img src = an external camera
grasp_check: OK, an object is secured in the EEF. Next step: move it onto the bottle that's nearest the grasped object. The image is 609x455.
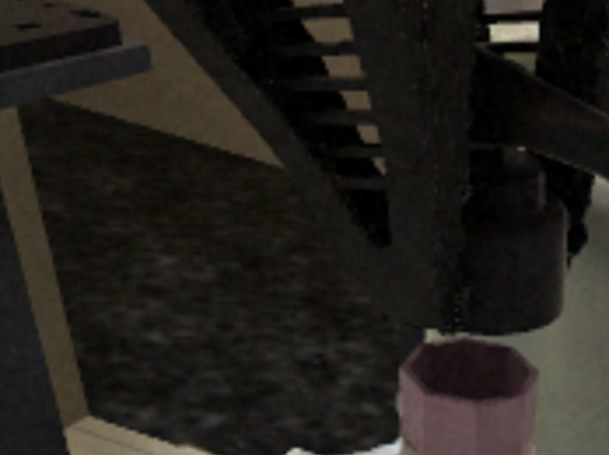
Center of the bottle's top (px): (471, 369)
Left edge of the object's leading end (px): (394, 292)
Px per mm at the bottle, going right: 5.5
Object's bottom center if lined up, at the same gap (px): (473, 314)
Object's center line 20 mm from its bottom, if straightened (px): (485, 189)
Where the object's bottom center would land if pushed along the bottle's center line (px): (478, 351)
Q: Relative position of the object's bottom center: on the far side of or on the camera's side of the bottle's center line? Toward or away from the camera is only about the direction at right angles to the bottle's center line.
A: Far side
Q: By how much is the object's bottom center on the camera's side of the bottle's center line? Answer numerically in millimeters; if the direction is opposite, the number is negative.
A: -7.0
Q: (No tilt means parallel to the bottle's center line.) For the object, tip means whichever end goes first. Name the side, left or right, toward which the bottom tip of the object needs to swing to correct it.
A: left
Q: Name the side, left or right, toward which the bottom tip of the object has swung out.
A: right
